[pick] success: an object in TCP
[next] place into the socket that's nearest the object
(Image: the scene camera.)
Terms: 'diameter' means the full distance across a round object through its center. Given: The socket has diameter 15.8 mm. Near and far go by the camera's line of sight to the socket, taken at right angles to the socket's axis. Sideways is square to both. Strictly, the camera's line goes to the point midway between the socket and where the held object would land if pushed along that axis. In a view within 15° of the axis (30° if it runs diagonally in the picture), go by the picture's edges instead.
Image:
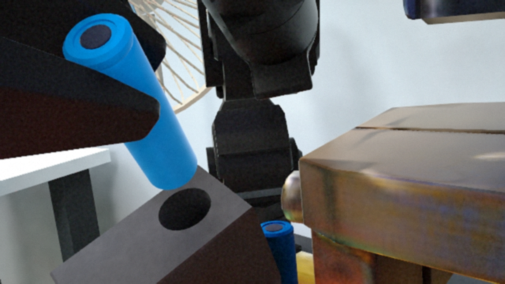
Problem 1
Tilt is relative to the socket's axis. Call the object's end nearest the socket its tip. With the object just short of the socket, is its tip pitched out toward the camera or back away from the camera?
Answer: Back away from the camera
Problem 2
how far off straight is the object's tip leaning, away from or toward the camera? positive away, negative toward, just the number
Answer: +15°
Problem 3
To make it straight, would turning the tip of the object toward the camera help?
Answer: Yes
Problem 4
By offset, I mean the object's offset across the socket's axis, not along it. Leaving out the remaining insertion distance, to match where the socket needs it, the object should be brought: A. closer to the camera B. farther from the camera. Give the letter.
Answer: A
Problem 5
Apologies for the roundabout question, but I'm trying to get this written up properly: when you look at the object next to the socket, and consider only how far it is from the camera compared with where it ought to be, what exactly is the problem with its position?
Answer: It's too far from the camera
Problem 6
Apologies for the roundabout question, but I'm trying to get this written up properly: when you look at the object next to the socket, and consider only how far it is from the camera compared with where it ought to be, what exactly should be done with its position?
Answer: Move it closer to the camera
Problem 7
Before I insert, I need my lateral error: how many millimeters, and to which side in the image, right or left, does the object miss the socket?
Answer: 2.2 mm, right
